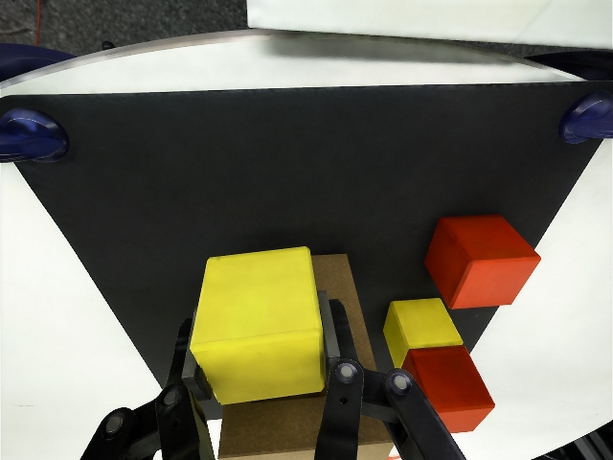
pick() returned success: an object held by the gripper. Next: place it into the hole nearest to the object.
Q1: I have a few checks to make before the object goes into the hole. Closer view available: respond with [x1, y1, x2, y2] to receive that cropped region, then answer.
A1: [100, 180, 380, 460]
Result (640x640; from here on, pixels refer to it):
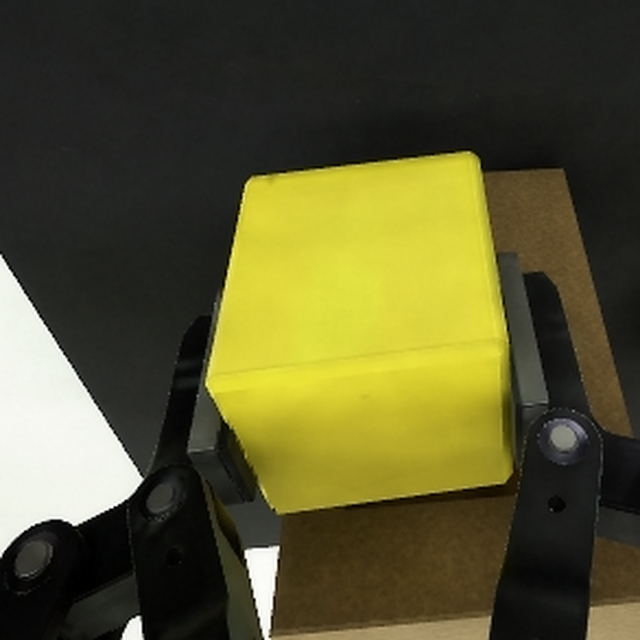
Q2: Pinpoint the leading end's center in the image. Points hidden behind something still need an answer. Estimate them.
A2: (391, 389)
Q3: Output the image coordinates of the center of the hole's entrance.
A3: (438, 396)
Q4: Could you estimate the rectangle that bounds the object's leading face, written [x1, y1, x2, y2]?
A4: [272, 289, 512, 517]
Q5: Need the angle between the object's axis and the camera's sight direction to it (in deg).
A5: 31.2 degrees
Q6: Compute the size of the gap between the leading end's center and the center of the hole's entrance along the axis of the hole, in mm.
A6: 23 mm
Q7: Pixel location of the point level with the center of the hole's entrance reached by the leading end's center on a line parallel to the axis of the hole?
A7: (396, 439)
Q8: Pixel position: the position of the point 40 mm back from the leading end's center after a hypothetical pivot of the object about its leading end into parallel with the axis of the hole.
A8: (378, 279)
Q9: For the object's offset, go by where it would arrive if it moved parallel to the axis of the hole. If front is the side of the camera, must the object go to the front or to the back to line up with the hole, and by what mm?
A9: To the back, 10 mm.
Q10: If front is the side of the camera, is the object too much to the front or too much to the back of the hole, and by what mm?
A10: Too much to the front, 10 mm.
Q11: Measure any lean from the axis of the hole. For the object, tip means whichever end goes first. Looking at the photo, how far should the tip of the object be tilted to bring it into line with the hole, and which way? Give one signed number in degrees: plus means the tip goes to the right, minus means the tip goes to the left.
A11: -3.9°
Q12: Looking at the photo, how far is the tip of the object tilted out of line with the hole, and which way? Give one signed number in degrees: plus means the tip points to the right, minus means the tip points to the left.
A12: 3.9°
